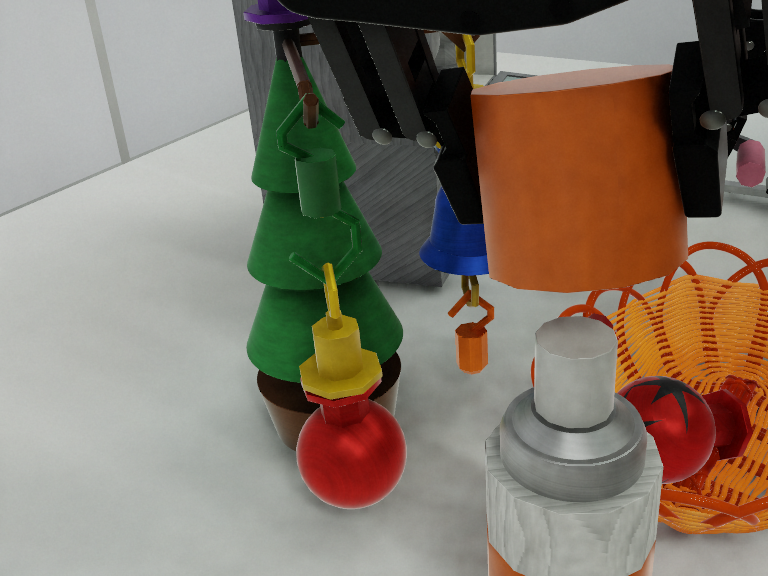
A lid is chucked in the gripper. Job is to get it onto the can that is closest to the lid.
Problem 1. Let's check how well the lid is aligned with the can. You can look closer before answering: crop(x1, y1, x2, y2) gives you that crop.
crop(298, 10, 768, 480)
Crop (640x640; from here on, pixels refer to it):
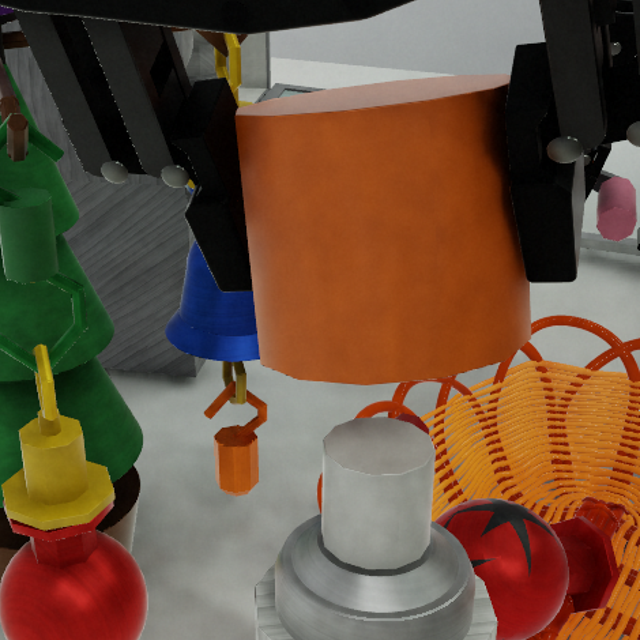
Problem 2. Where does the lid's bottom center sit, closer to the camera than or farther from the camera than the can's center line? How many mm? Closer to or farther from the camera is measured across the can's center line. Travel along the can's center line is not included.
3.3 mm farther
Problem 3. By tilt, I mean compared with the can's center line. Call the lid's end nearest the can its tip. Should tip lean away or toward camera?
away
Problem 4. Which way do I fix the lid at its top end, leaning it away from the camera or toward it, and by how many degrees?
Toward the camera, 11°
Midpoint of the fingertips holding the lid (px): (390,233)
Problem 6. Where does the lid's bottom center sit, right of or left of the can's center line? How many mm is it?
1.3 mm right
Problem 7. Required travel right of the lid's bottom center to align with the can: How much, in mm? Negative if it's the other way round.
-1.3
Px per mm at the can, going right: 6.1
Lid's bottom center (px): (390,343)
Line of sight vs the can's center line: 58°
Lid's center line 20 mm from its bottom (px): (381,222)
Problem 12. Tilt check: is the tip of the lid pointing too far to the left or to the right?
right
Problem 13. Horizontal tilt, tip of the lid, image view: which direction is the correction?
Left
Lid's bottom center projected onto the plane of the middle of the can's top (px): (386,434)
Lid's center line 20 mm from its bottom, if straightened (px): (394,228)
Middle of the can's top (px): (378,444)
